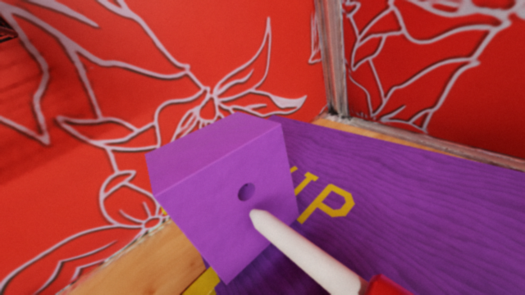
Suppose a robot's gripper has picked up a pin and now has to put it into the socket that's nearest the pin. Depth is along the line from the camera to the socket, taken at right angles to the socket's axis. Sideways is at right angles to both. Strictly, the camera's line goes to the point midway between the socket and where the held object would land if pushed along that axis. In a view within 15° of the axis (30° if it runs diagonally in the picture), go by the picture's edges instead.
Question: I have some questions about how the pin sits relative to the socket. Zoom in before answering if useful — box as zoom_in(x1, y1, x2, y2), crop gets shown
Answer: zoom_in(190, 130, 330, 270)
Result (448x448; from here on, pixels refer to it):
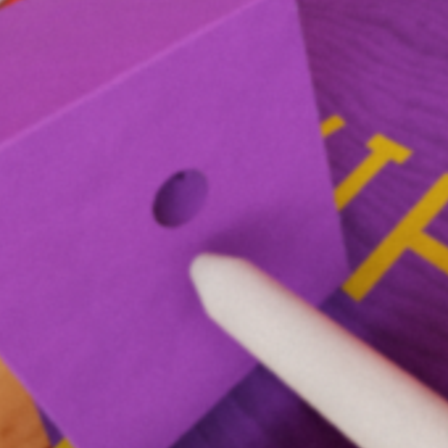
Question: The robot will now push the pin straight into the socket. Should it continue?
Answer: Not yet. Tilt the pin's rear end 7° to the left, pivoting on its leading end. Shift the pin 4.5 mm to the right and 1.4 mm toward the viewer. Then push it straight in.
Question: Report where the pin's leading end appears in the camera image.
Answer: (199, 265)
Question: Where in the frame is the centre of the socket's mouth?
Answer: (181, 198)
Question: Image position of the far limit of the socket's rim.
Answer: (196, 214)
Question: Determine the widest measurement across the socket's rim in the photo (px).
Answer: 67
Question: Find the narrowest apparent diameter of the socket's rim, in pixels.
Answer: 46
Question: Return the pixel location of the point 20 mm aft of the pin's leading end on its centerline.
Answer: (319, 358)
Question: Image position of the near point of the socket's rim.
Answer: (165, 181)
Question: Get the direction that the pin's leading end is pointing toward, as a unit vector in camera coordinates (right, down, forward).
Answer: [-0.68, -0.23, 0.70]
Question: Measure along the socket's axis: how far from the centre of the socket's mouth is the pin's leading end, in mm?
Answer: 9.5 mm
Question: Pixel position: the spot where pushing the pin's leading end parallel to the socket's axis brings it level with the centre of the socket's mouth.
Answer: (164, 226)
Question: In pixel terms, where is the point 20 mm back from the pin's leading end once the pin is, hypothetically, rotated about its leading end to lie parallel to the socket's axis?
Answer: (303, 376)
